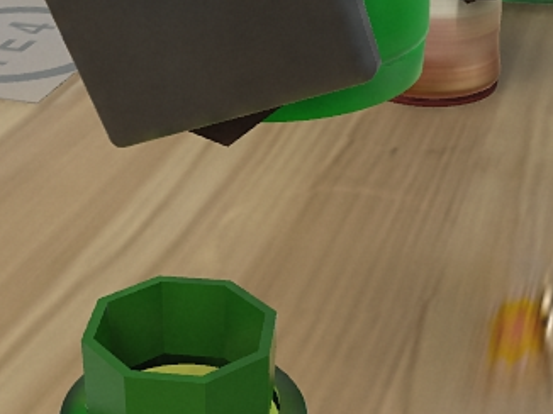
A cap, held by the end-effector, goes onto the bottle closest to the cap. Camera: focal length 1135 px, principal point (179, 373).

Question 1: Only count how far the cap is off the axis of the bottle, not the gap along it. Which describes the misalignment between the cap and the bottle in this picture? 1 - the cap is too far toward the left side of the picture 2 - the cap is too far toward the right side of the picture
2
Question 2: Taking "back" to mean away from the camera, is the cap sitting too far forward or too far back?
too far back
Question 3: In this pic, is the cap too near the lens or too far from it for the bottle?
Too far
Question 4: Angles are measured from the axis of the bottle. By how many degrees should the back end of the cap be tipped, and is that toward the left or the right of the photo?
3°, toward the right.
